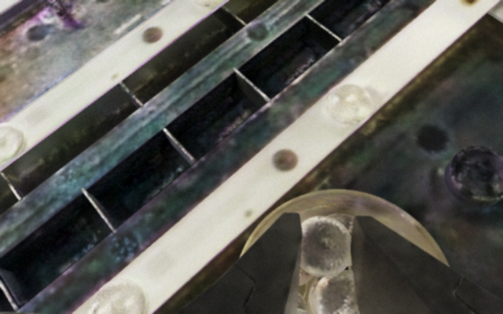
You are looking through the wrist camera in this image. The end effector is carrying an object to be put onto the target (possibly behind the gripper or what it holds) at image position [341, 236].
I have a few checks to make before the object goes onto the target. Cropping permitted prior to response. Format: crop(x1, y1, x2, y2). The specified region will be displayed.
crop(240, 164, 390, 314)
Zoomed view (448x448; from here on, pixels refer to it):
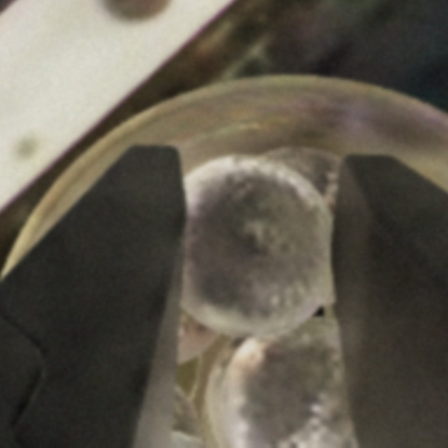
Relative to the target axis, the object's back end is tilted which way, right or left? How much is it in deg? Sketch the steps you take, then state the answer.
Bottom at [246, 246]
10 mm back along its center line: [262, 225]
If it were straight, that would be at [253, 217]
The difference has a component of 9.1 px right
At about 12.6 px/mm, that's 9.1 / 12.6 = 0.7 mm
Its back end leans asin(0.7 / 10) = 4° that way, so its bottom points left
Answer: 4 degrees right
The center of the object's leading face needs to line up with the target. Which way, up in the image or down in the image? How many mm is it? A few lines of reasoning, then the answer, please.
Bottom at [246, 246], target at [303, 216]
Gap along the axis ≈ 8.5 mm
Pushed straight on, it lands at [240, 267]
Its miss has a component of 49.0 px down in the image
Scale that way ≈ 10.64 px/mm
Offset = 49.0 / 10.64 = 4.6 mm
Answer: 4.6 mm up
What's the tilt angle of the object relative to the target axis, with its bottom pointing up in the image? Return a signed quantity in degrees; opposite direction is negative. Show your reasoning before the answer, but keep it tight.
Bottom at [246, 246]
10 mm back along its center line: [262, 225]
If it were straight, that would be at [253, 217]
The difference has a component of 8.1 px down in the image
At about 12.33 px/mm, that's 8.1 / 12.33 = 0.7 mm
Its back end leans asin(0.7 / 10) = 4° that way, so its bottom points up in the image
Answer: 4
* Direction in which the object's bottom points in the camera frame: [0.02, 0.36, 0.93]
